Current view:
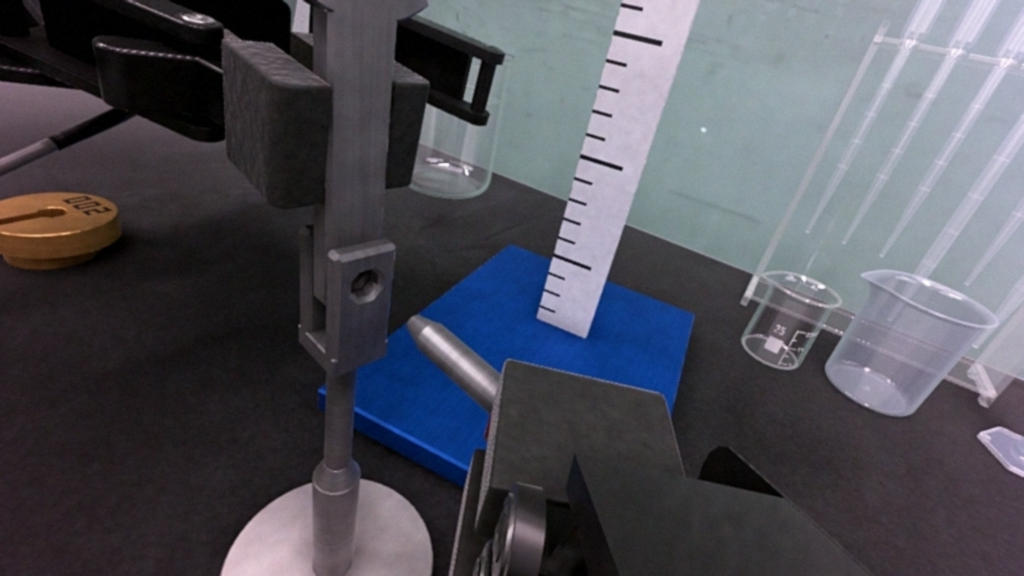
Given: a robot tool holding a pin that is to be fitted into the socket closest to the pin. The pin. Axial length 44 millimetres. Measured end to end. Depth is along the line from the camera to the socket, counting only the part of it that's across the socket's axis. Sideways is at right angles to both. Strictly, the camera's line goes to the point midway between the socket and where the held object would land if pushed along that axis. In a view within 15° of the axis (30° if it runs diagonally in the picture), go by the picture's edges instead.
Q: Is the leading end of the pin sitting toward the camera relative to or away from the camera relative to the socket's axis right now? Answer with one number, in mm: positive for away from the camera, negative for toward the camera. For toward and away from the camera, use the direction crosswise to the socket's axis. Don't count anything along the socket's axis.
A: -3

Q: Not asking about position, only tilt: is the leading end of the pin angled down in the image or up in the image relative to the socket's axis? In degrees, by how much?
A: 0°

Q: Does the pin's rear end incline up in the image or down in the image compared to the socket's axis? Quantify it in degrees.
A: 0°
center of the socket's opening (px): (367, 285)
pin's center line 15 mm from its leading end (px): (478, 379)
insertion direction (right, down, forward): [-0.71, -0.49, 0.51]
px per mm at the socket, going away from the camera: 4.0
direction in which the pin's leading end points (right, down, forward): [-0.71, -0.50, 0.50]
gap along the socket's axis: 15 mm
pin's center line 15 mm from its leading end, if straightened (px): (478, 378)
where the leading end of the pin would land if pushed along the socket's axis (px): (358, 274)
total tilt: 1°
